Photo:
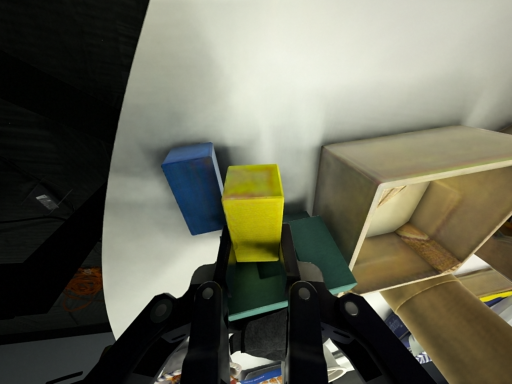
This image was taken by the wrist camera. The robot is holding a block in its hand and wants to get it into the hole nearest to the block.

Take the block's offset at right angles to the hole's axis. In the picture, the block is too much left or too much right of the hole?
Too much left

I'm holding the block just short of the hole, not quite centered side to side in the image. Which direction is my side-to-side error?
Leftward.

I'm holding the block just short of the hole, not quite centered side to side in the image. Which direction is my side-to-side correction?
Rightward.

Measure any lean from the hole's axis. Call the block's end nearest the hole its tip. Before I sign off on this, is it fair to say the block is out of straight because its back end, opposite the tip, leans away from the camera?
Yes

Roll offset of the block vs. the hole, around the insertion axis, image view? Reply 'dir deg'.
cw 11

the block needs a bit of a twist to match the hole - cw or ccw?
ccw

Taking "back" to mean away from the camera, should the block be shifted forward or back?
forward
